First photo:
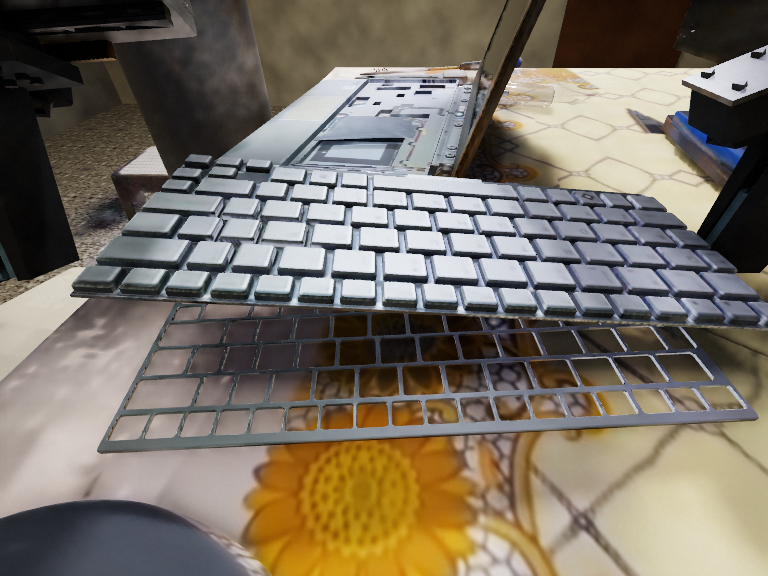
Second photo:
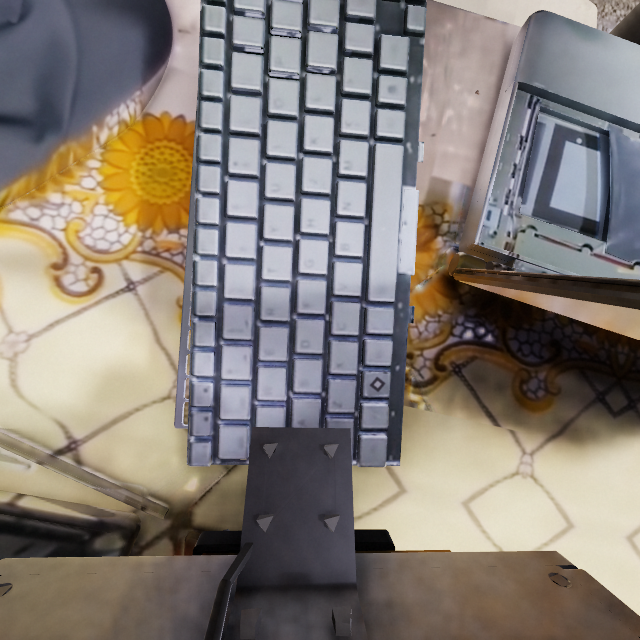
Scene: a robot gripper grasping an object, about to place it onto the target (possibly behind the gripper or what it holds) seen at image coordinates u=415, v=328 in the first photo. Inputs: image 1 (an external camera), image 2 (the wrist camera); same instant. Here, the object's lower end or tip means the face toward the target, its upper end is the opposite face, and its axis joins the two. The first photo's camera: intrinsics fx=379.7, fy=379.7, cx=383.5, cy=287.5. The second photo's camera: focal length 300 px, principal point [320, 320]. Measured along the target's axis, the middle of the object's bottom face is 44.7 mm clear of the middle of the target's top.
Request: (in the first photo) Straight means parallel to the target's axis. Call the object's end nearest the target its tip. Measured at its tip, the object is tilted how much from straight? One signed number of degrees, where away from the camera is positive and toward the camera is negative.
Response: -2°

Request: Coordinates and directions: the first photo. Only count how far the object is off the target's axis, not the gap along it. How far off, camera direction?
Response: 20.4 mm too far from the camera.

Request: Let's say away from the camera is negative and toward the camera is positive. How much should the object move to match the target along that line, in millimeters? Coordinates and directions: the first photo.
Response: +20.4 mm

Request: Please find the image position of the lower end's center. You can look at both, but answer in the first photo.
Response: [440, 230]

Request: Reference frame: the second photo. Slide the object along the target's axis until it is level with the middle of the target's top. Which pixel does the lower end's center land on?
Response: [307, 239]

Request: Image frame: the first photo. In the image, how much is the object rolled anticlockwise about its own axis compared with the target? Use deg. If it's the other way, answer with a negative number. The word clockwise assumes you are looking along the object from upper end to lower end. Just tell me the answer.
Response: 0

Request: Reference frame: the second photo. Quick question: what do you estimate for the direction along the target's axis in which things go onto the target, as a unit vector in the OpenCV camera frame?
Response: [-0.07, 0.09, 0.99]

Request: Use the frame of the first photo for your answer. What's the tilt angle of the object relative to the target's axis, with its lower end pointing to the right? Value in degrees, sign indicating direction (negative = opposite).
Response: -7

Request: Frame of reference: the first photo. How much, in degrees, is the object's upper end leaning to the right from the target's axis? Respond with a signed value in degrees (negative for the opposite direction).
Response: 7

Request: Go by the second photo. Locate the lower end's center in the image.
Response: [310, 206]

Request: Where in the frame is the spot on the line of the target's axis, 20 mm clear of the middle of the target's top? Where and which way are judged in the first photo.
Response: [416, 299]

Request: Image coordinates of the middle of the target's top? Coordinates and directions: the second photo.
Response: [278, 219]

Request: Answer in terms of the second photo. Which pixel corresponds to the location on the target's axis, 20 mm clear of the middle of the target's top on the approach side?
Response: [276, 204]

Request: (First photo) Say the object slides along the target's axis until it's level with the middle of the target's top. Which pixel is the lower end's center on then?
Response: [435, 301]

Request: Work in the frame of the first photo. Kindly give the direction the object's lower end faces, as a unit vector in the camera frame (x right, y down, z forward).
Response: [-0.10, 0.75, 0.66]

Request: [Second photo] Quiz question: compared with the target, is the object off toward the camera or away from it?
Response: Toward it

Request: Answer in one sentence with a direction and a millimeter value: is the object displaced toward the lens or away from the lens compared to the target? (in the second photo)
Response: It is displaced 13.5 mm toward the lens.

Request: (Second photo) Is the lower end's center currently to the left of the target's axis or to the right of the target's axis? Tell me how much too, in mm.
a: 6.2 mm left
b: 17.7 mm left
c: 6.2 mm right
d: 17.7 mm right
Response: d

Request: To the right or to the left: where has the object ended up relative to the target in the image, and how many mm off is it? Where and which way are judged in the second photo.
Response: To the right, 17.7 mm
